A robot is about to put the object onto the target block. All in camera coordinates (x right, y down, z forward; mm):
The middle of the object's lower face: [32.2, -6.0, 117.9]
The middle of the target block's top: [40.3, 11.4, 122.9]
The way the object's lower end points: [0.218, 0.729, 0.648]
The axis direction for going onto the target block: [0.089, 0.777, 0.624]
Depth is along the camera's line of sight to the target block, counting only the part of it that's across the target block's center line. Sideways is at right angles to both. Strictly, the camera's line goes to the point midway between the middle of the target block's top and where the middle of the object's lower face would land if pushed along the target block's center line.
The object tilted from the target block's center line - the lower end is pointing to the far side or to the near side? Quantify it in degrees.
far side, 5 degrees
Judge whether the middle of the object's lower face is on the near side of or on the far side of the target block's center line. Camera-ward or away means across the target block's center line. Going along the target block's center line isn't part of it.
far side
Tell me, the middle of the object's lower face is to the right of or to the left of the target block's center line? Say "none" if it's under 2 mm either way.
left
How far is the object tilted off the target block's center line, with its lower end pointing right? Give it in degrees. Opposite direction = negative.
6
